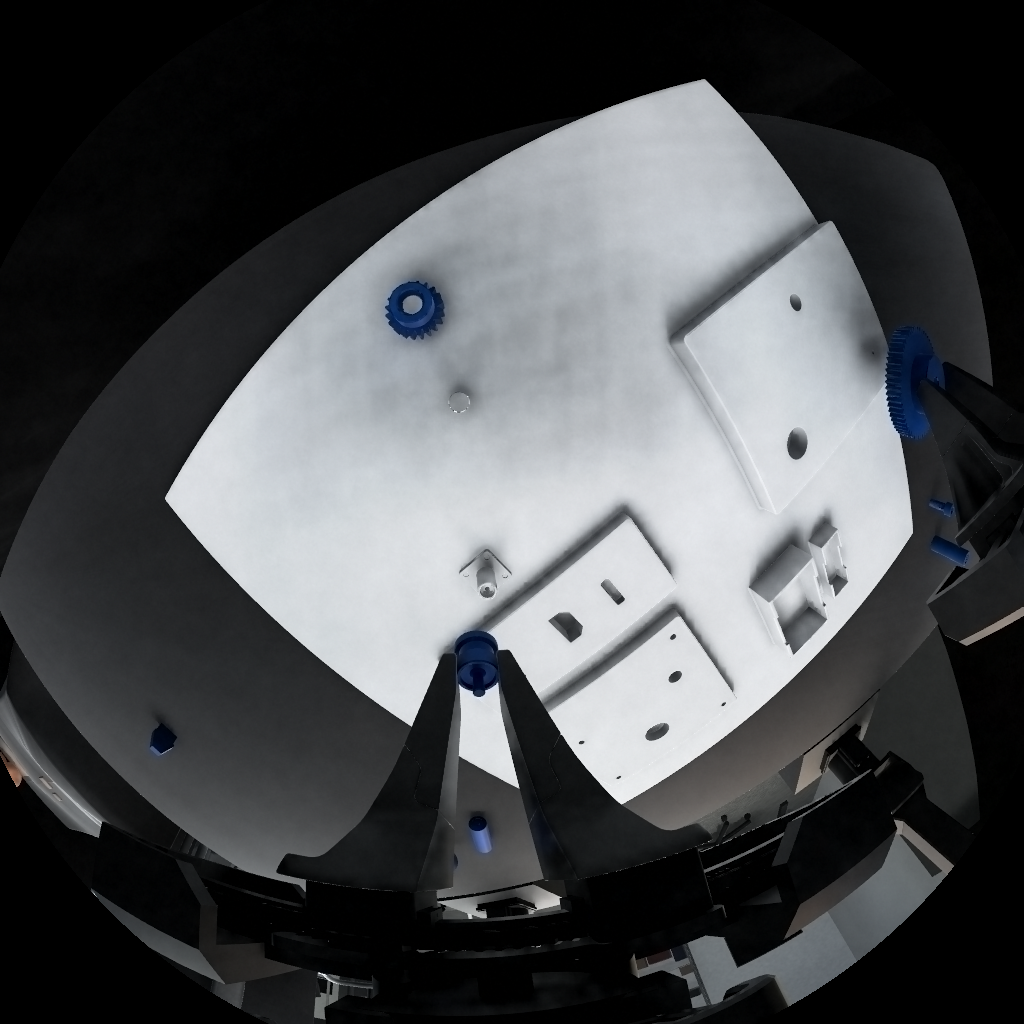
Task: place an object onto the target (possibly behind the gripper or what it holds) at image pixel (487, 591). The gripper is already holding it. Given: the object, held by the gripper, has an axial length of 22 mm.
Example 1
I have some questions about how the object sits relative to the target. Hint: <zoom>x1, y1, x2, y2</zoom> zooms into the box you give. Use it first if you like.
<zoom>370, 550, 550, 730</zoom>
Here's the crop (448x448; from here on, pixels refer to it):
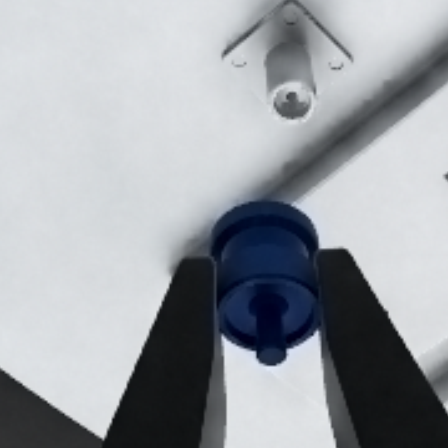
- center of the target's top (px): [292, 102]
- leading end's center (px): [263, 241]
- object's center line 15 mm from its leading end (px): [268, 316]
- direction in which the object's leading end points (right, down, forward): [-0.12, -0.32, 0.94]
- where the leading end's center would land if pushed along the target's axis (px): [256, 109]
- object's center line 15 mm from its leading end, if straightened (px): [268, 314]
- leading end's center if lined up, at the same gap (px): [309, 233]
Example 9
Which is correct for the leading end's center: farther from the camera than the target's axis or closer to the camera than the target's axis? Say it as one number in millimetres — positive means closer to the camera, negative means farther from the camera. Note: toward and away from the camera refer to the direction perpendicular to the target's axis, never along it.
-0.7
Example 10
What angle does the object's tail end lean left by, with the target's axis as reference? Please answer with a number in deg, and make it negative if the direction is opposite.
0
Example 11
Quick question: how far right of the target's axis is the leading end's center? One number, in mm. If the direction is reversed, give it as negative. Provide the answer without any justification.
-6.1
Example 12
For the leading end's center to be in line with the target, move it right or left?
right
